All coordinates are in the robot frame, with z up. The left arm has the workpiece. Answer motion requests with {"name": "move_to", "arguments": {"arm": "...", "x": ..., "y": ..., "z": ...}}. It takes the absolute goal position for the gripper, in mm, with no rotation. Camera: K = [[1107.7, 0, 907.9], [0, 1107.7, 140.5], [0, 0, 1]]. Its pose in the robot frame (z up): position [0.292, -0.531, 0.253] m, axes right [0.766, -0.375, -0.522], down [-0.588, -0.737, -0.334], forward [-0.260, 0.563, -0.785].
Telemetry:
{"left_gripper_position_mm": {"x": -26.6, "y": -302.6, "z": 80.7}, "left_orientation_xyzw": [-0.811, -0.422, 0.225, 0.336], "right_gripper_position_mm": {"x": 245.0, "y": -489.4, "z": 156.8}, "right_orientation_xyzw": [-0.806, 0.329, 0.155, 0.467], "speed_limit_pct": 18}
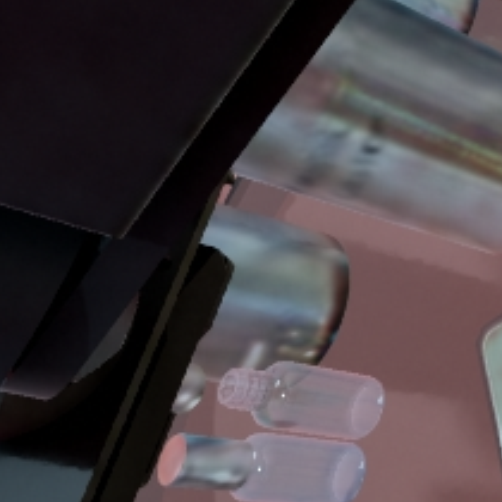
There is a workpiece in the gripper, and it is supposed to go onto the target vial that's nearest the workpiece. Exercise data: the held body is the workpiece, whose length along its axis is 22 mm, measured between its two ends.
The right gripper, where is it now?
{"x": 245.0, "y": -489.4, "z": 156.8}
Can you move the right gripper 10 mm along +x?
{"name": "move_to", "arguments": {"arm": "right", "x": 255.0, "y": -489.4, "z": 156.8}}
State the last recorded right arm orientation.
[-0.806, 0.329, 0.155, 0.467]
